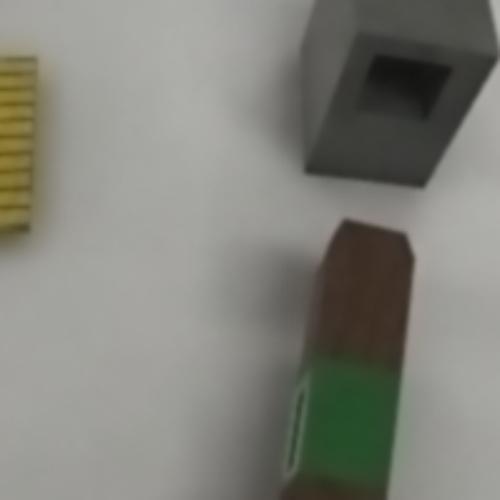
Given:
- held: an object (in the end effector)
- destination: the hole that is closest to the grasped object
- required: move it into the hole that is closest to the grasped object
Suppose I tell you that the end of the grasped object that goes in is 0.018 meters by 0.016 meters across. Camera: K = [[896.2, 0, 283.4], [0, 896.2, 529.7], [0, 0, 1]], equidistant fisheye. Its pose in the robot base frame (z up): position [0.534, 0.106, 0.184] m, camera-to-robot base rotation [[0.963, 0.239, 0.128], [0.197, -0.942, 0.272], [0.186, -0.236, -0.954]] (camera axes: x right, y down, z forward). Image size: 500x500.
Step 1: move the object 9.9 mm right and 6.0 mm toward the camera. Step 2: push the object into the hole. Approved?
No. Tilt the object's rear end 9.5 deg right, pivoting on its leading end. Then make that move, and guide it straight in.

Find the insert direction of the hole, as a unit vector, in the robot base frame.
[-0.21, 0.98, 0.00]

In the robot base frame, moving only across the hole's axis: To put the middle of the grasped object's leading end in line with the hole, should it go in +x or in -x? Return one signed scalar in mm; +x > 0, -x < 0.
7.2

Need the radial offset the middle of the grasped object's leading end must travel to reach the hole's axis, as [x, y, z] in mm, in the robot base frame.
[7.2, 1.6, 8.9]

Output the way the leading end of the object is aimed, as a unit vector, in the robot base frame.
[-0.06, 1.00, 0.07]

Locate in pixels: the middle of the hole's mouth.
(401, 89)

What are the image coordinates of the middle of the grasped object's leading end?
(365, 242)

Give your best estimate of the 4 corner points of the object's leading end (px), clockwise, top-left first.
(341, 215), (409, 231), (388, 266), (325, 252)

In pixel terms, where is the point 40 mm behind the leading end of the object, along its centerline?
(340, 432)

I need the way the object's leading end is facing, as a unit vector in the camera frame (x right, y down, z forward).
[0.15, -0.97, 0.20]

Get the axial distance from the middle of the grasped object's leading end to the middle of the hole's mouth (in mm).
34.4 mm

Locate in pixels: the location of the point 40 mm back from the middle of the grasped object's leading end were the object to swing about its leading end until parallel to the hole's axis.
(376, 432)

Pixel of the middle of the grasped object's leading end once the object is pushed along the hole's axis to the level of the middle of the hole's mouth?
(356, 110)
